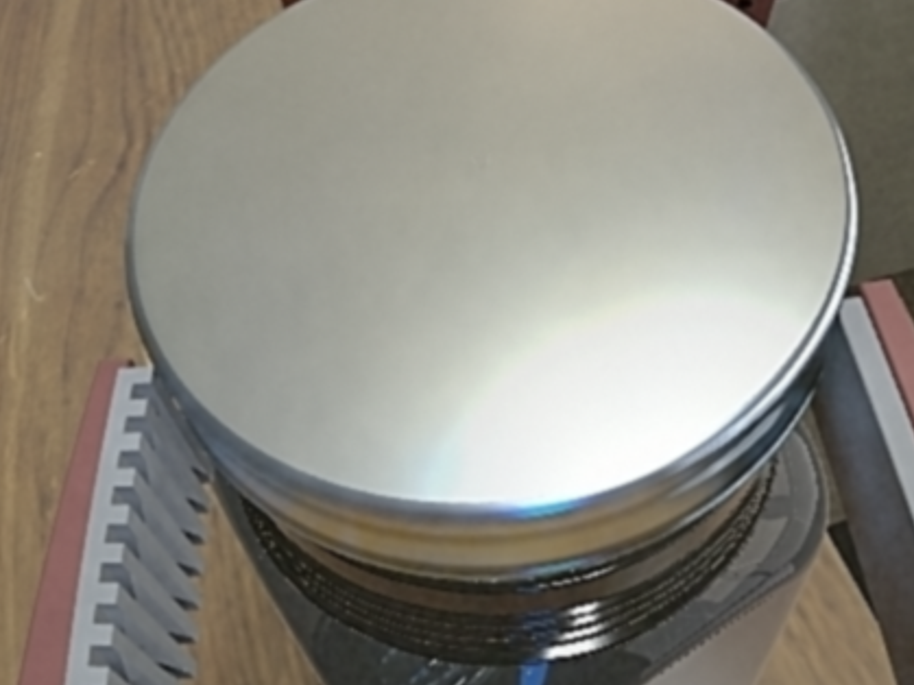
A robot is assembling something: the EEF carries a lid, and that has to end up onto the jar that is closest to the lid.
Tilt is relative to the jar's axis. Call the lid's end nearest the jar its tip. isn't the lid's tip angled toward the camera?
no
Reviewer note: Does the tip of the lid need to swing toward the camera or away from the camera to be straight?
The tip needs to swing 6.9° toward the camera.
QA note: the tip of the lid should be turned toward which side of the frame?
Left
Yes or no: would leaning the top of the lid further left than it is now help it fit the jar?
no
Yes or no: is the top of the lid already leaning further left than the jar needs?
yes
